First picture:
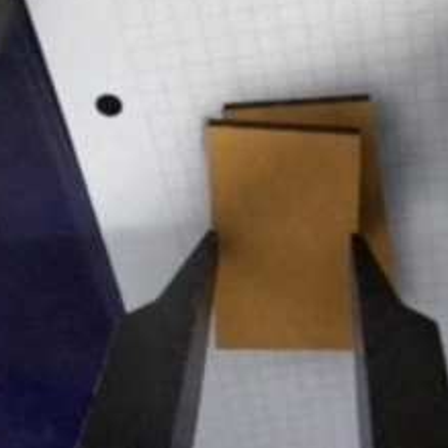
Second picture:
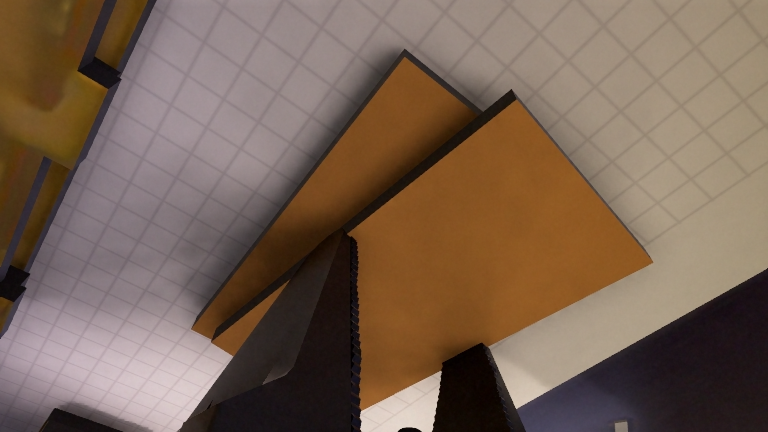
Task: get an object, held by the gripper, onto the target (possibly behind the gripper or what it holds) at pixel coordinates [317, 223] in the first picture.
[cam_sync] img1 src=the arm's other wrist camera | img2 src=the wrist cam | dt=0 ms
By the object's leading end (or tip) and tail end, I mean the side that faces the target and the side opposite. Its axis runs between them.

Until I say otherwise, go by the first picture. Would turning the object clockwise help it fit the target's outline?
No.
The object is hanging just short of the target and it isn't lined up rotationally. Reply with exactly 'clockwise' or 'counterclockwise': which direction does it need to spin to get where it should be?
counterclockwise
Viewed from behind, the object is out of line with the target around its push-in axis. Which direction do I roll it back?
Counterclockwise
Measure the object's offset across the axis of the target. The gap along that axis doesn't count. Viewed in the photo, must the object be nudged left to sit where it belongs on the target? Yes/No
No
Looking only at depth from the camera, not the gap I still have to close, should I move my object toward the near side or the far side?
Toward the near side.
